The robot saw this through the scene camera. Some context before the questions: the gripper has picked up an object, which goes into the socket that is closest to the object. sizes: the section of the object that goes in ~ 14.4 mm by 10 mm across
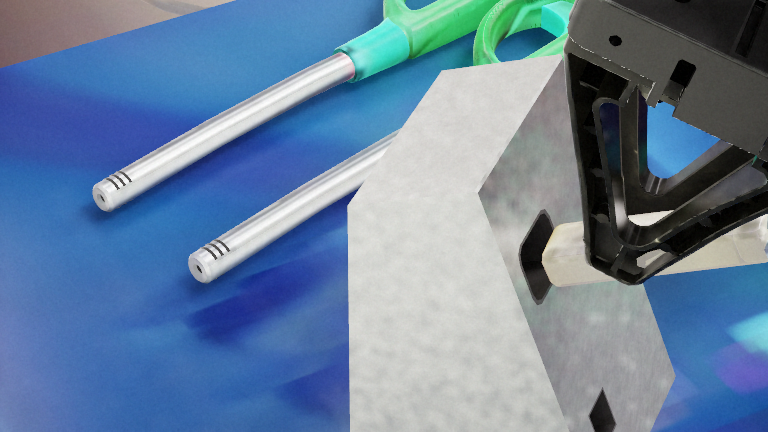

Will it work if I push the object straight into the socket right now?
Not yet. Turn the object 4° clockwise, as seen from its tail end. Then slide it straight in.
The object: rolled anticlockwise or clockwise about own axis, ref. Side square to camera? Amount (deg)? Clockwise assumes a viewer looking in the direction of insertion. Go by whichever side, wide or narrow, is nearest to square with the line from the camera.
35° anticlockwise
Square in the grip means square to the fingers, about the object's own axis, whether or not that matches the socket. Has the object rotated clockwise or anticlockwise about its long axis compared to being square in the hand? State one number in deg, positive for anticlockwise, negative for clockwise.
-1
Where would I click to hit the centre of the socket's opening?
(541, 256)
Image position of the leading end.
(552, 256)
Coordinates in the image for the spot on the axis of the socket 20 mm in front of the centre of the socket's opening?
(619, 249)
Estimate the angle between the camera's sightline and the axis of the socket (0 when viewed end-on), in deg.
64
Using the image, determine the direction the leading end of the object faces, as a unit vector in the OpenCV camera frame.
[-0.86, 0.12, 0.49]
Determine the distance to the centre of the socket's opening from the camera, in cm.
56.9 cm
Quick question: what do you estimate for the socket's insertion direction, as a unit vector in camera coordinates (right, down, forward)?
[-0.87, 0.09, 0.49]
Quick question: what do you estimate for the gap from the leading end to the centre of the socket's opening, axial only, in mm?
2.8
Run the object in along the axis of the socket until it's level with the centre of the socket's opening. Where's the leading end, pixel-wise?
(541, 257)
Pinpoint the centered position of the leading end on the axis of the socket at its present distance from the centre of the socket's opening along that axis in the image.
(551, 255)
